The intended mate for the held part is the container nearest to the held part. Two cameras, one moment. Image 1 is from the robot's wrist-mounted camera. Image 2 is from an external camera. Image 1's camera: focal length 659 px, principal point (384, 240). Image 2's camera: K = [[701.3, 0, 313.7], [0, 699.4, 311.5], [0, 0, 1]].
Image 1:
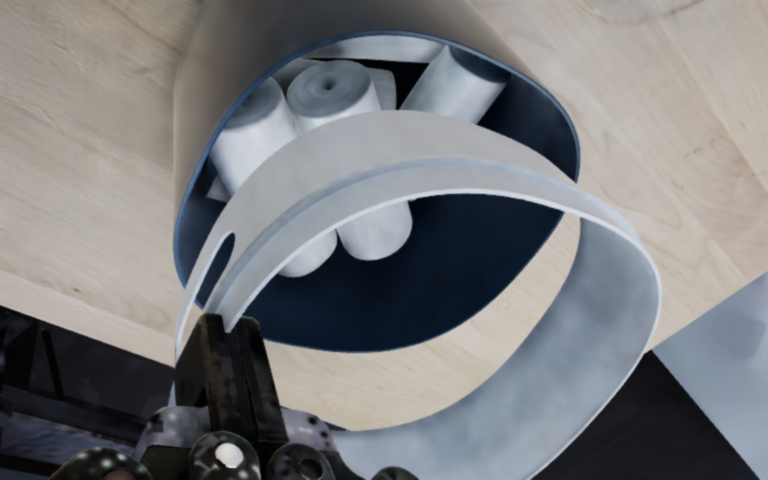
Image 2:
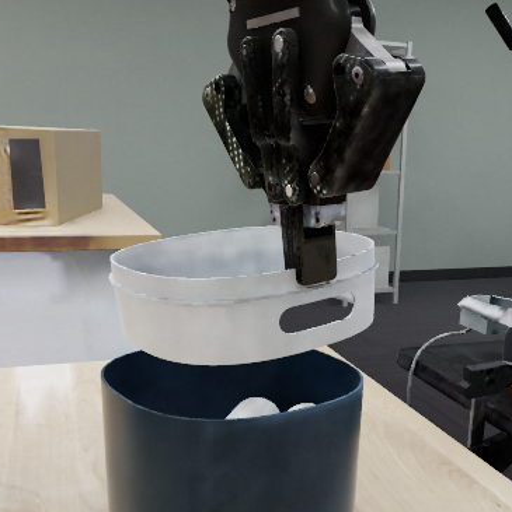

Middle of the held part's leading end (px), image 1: (389, 300)
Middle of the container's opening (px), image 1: (383, 223)
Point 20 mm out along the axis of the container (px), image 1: (399, 263)
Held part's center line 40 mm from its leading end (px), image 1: (433, 395)
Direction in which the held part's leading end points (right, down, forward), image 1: [-0.30, -0.59, 0.75]
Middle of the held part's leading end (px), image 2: (248, 321)
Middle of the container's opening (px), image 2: (233, 372)
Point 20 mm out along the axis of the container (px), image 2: (233, 337)
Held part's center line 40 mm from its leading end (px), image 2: (242, 249)
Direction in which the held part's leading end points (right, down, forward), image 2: [0.05, 0.96, 0.28]
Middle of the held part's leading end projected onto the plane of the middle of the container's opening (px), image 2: (247, 370)
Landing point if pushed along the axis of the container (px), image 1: (369, 242)

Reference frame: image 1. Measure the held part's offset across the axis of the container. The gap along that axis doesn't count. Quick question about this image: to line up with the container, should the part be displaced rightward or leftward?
It should be displaced rightward.

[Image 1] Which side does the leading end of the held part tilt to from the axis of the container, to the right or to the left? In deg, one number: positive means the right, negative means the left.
-4

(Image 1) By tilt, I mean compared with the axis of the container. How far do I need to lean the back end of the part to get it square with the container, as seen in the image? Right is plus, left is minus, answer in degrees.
-4°

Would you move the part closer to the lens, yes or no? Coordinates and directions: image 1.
Yes

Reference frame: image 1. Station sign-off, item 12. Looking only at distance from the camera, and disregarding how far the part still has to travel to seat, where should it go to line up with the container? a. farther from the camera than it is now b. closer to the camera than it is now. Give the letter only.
b

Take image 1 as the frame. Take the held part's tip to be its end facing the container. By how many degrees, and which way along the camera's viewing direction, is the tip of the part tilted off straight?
4° away from the camera

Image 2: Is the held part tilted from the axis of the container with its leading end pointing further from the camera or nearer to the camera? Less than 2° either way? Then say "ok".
Further

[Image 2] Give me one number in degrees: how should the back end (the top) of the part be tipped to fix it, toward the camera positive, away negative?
-3°
